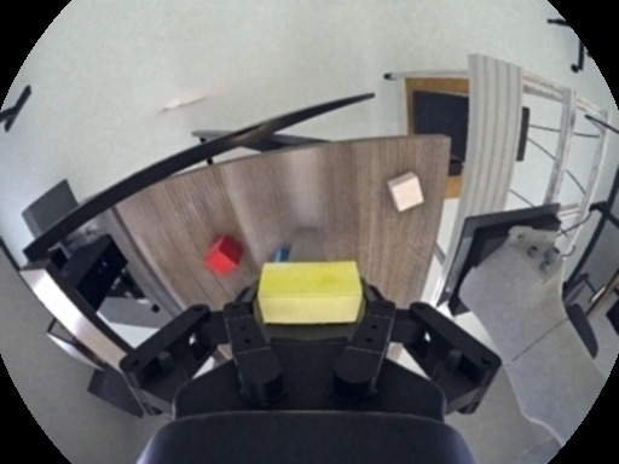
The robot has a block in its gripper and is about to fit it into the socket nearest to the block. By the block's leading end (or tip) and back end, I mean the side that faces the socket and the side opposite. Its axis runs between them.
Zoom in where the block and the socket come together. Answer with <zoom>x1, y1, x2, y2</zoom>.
<zoom>230, 210, 420, 400</zoom>
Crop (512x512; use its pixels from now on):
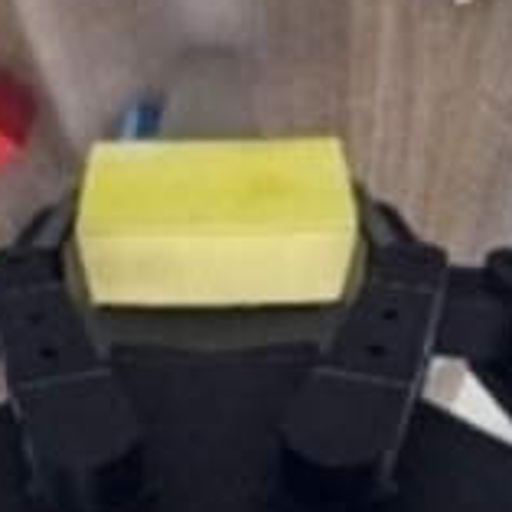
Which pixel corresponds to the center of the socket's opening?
(209, 260)
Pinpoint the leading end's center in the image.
(215, 260)
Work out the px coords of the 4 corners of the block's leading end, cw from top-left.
(106, 218), (325, 214), (339, 303), (92, 306)
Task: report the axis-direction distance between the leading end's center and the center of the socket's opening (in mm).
10 mm
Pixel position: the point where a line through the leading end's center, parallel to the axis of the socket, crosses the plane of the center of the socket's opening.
(215, 282)
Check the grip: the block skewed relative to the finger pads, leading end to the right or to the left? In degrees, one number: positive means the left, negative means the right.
0
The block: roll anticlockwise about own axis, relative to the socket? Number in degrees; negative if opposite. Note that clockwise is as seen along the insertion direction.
0
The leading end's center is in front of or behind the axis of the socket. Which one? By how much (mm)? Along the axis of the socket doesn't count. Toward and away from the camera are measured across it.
In front, 7 mm
